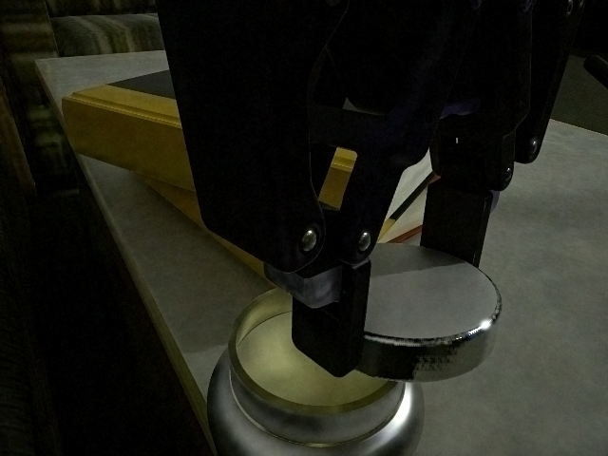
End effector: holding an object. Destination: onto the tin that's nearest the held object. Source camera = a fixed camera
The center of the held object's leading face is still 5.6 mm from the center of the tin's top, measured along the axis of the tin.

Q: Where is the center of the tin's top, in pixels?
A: (318, 335)
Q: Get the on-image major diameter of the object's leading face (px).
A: 195 px
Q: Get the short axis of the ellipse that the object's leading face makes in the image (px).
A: 108 px
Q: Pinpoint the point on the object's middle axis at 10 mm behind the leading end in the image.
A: (397, 291)
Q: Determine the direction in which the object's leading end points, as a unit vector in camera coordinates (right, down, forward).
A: [0.01, 0.92, 0.39]
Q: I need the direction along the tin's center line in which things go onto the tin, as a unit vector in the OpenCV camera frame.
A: [-0.02, 0.86, 0.51]
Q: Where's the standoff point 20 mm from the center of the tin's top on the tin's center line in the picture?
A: (320, 288)
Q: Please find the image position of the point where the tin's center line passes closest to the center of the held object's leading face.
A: (318, 322)
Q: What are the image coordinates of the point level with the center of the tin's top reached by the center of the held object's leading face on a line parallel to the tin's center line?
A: (393, 329)
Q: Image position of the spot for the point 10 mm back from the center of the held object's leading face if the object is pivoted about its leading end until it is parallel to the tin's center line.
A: (399, 293)
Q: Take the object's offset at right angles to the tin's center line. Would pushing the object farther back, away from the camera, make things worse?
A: Yes
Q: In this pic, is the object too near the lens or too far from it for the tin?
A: Too far
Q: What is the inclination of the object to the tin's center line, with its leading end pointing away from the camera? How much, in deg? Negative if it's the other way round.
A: -7.2
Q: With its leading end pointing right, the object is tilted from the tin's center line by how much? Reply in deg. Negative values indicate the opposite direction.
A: 3.0
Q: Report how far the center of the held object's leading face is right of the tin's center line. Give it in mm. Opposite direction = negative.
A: 25.4
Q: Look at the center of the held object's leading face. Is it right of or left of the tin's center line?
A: Right
